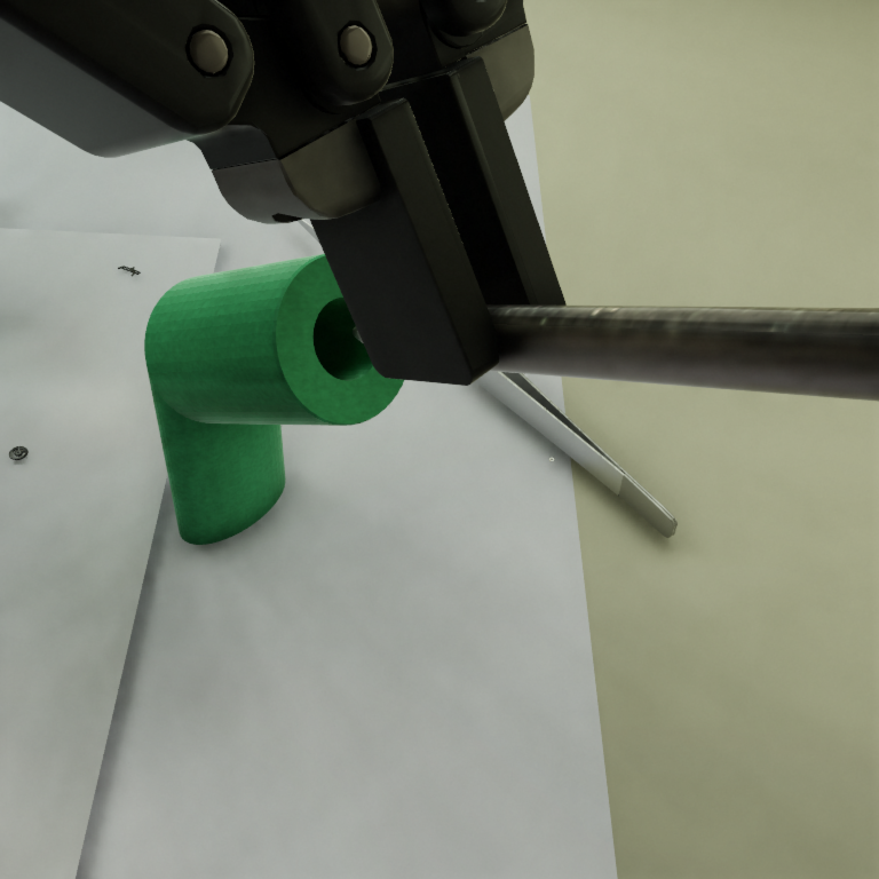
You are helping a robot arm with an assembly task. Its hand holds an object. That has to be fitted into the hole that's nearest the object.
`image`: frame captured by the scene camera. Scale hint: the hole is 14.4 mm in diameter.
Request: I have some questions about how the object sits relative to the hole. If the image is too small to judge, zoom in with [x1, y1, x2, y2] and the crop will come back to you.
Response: [260, 230, 450, 420]
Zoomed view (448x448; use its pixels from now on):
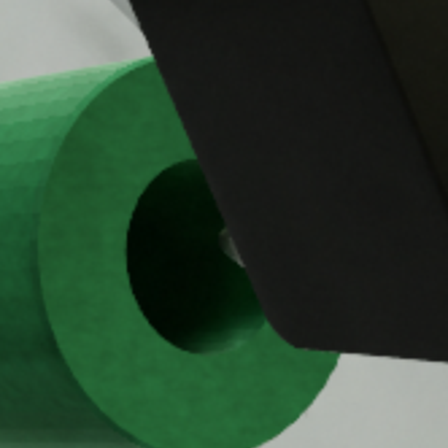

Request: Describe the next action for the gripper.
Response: Tilt the object's back end 4° up in the image and 4° away from the camera, pivoting on its leading end. Move the object 5 mm away from the camera. Then guide it straight in.
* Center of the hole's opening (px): (206, 256)
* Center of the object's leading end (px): (225, 240)
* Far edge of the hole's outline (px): (282, 250)
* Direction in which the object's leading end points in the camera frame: [-0.63, -0.10, 0.77]
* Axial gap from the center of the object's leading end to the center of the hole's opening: 9 mm
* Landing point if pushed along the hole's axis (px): (150, 246)
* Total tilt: 5°
